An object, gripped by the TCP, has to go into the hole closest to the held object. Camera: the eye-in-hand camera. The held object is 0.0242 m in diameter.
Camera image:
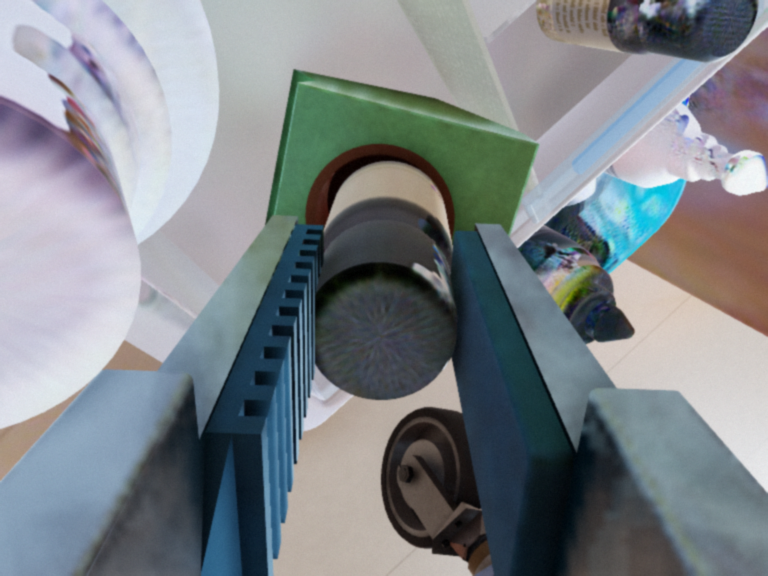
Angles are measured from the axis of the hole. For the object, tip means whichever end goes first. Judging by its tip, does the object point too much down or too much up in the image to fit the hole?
up
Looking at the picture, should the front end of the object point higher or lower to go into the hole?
lower
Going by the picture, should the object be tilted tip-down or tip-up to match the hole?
tip-down
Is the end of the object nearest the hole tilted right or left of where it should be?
left
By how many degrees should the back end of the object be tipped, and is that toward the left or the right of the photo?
2°, toward the left.
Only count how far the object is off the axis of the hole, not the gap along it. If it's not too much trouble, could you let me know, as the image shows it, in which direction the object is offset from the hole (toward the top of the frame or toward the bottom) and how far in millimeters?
Toward the top of the frame, 1.6 mm
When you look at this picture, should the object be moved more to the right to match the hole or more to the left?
left
